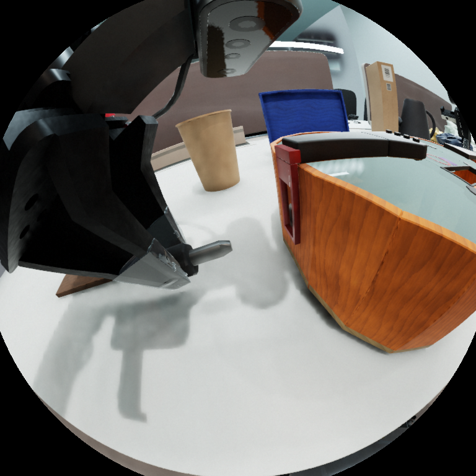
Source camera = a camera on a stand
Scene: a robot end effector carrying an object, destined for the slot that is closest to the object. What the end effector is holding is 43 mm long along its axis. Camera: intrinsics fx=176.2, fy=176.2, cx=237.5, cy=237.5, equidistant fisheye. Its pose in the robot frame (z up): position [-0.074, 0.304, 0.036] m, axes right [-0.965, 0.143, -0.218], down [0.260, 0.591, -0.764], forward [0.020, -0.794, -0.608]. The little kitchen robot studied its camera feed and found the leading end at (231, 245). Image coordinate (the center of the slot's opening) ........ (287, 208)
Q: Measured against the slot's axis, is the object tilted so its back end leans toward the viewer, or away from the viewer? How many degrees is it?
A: 2° away
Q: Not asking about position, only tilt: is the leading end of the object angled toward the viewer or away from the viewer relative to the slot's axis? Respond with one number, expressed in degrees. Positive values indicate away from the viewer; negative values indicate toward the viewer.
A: -2
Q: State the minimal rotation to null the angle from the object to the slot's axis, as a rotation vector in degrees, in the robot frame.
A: [0, -4, 0]
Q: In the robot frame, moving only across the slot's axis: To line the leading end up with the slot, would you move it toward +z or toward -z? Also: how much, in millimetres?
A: 12.3 mm +z
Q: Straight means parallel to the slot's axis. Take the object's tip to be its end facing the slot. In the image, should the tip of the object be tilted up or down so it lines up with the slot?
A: down
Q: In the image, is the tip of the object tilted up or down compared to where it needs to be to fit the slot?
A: up
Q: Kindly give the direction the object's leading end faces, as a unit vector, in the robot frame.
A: [-1.00, 0.00, 0.07]
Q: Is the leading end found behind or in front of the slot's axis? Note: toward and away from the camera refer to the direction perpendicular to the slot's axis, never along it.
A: behind
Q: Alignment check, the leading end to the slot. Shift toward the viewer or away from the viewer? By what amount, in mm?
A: 7.5 mm toward
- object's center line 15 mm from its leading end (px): (203, 254)
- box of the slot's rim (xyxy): [280, 179, 292, 235]
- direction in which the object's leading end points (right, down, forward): [0.95, -0.32, -0.06]
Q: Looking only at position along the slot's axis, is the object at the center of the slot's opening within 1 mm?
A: no
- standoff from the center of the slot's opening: 29.2 mm
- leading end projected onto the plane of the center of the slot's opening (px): (288, 229)
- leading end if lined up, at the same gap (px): (224, 225)
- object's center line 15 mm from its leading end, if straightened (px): (202, 253)
